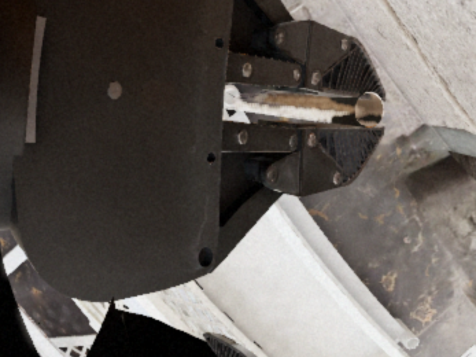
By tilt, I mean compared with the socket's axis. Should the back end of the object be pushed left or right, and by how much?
Left, 11°
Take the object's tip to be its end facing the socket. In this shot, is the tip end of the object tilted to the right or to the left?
It's tilted to the left.
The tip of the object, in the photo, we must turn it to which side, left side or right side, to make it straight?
right
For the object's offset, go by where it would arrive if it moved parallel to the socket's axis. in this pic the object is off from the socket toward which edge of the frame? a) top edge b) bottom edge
b
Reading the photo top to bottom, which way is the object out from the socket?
Toward the bottom
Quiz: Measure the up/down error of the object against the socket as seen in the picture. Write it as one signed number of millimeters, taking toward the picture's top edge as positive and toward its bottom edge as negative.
-2.5 mm
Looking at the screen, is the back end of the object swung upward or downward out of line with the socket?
upward
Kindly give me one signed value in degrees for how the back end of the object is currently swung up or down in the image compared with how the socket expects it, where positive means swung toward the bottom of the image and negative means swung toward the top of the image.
-4°
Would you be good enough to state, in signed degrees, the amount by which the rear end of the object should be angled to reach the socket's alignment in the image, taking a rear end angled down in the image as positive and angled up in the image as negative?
+4°
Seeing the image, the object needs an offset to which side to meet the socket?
The left
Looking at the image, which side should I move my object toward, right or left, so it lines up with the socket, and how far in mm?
Left, 8.5 mm
